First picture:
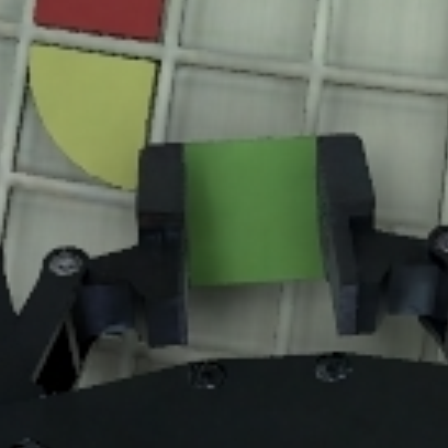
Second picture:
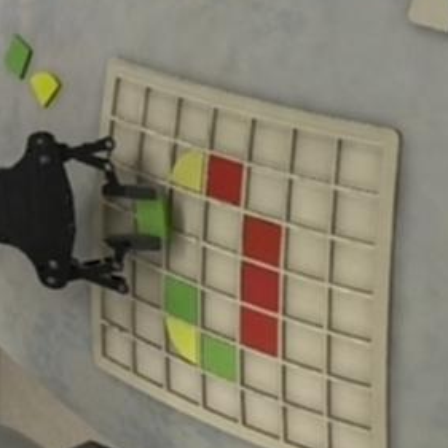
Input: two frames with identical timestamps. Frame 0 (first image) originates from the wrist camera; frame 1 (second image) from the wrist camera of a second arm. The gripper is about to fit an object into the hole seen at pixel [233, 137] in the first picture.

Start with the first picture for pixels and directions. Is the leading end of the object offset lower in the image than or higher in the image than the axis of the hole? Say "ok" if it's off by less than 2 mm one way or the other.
Lower

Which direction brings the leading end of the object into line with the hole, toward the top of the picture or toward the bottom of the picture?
Up

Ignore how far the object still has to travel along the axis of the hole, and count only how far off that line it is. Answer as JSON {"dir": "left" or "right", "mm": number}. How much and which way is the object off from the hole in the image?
{"dir": "right", "mm": 3.5}

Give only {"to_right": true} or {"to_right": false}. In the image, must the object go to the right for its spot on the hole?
{"to_right": false}

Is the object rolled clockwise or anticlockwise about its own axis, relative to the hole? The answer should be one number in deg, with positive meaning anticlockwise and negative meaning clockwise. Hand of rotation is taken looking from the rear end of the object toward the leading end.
11

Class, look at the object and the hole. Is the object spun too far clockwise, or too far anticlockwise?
anticlockwise

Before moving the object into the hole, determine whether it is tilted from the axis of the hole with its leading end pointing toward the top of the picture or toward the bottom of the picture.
Up

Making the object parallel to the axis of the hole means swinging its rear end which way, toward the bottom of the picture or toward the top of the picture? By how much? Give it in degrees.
Up, 5°
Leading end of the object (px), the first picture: (251, 209)
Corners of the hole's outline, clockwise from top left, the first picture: (175, 60), (309, 78), (292, 214), (155, 195)
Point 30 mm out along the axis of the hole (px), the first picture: (231, 127)
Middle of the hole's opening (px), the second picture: (183, 213)
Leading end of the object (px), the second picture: (154, 215)
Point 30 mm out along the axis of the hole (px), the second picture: (151, 215)
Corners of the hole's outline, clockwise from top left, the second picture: (169, 186), (201, 198), (199, 240), (166, 227)
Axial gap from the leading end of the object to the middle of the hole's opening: 12.6 mm
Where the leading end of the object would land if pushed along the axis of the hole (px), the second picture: (167, 215)
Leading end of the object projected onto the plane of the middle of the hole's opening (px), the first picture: (251, 208)
